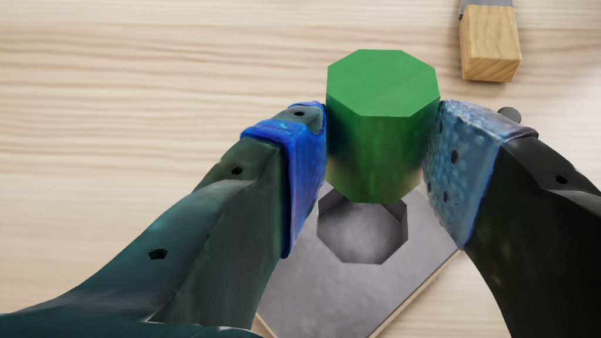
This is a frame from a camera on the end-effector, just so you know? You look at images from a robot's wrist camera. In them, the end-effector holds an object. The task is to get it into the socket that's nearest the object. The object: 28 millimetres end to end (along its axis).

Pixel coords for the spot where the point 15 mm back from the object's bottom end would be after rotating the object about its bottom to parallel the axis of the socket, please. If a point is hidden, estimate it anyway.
[377, 137]
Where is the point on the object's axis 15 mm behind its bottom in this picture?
[376, 124]
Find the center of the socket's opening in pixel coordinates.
[362, 219]
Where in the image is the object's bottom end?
[371, 168]
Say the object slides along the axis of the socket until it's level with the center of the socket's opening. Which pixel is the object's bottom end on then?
[362, 219]
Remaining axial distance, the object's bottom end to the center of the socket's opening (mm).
35.0 mm
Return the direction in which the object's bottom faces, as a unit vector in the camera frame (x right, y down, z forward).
[0.03, 0.68, 0.73]
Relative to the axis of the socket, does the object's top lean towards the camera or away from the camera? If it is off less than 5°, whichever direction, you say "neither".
away
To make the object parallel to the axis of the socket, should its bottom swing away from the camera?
yes
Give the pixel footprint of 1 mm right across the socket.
3.1
